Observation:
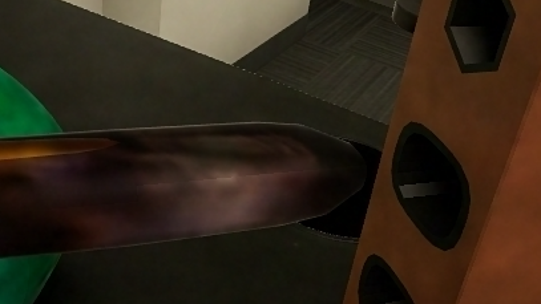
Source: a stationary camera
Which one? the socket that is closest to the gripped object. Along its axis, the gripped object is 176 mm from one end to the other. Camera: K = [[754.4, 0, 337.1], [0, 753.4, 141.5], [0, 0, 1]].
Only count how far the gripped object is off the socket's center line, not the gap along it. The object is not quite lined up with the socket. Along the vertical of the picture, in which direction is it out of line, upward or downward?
Upward
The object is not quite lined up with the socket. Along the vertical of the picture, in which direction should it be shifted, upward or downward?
Downward
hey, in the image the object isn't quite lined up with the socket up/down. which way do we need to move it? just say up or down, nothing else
down
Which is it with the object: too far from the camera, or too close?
Too far from the camera, 2 mm.
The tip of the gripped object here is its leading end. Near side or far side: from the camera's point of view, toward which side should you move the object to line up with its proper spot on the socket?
Near side
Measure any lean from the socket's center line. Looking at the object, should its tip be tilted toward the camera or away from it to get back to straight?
toward
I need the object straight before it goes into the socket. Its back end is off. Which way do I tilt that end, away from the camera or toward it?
Away from the camera.
